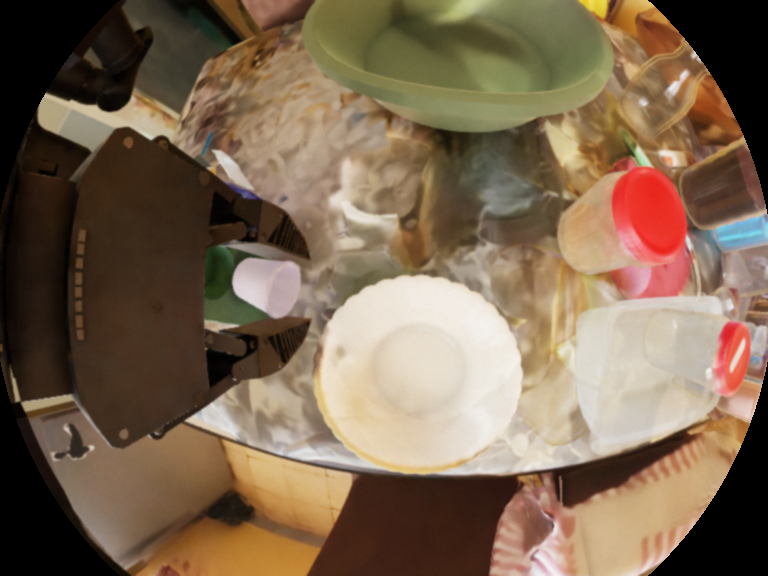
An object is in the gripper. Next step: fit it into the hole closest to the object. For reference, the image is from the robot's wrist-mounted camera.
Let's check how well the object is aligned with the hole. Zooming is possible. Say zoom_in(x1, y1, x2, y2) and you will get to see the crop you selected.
zoom_in(160, 200, 330, 370)
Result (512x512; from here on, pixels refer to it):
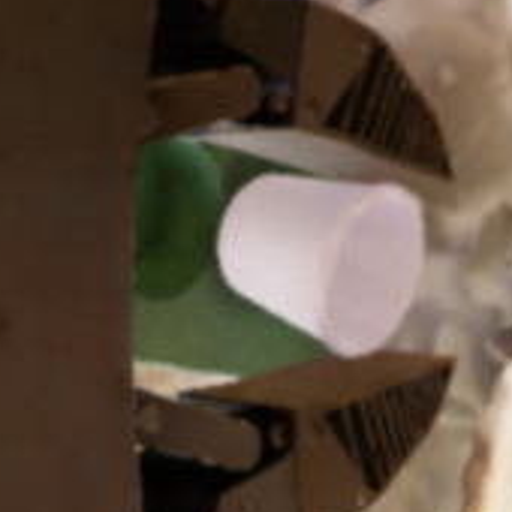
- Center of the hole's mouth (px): (168, 218)
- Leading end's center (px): (256, 233)
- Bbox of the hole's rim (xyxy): [106, 134, 224, 301]
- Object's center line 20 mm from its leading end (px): (317, 253)
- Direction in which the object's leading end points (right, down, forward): [-0.95, -0.26, 0.19]
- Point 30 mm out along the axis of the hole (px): (264, 240)
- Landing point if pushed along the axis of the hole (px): (241, 229)
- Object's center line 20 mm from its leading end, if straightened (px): (319, 246)
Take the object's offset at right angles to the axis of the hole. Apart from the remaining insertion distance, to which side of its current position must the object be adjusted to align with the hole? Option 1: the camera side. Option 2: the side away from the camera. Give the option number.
1
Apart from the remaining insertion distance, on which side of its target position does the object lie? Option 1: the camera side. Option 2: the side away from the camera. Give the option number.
2
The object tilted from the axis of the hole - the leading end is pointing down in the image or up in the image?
Up
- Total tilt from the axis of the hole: 5°
